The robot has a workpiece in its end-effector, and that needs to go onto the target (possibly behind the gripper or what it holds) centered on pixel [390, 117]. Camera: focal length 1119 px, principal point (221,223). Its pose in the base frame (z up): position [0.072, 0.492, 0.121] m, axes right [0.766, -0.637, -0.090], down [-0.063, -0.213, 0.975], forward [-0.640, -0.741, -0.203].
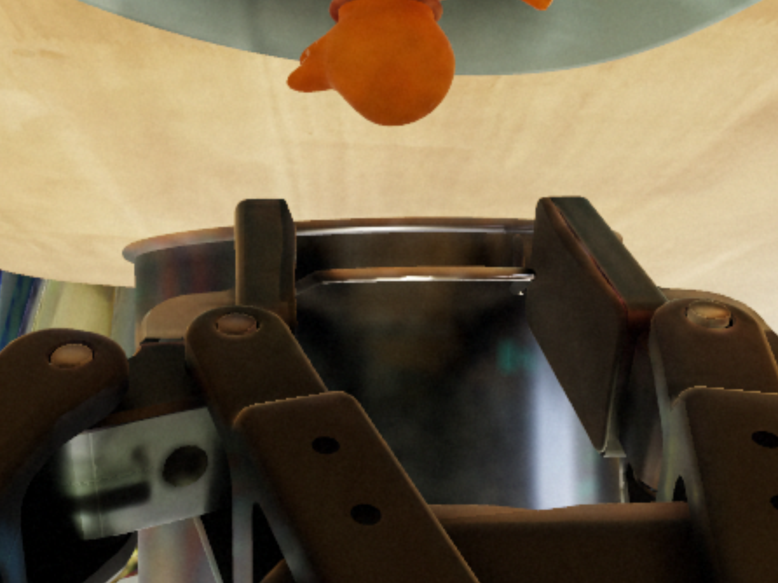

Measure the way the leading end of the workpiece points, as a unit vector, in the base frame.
[-0.03, 0.13, -0.99]
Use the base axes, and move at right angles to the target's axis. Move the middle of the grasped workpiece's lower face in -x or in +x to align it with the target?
+x
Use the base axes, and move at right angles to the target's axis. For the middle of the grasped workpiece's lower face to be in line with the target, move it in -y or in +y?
+y
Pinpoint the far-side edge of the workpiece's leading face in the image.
(363,265)
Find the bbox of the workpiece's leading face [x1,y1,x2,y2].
[122, 213, 621, 266]
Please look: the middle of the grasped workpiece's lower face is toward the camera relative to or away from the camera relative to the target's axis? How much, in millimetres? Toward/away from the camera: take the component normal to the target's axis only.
away, 11.3 mm
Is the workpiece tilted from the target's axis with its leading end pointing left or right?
left
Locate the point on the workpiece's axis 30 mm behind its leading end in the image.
(370,399)
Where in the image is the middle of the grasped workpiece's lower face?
(365,245)
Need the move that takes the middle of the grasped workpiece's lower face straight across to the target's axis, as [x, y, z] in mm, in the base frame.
[8.8, 7.7, 0.0]
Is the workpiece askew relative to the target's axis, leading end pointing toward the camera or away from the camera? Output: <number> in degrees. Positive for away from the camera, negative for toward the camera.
-6
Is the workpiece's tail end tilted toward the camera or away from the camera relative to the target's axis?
away
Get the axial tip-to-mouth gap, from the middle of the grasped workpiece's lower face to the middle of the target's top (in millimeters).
23.0 mm
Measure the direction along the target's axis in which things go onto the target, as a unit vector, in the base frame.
[0.00, 0.00, -1.00]
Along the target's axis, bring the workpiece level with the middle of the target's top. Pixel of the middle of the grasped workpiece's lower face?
(372,133)
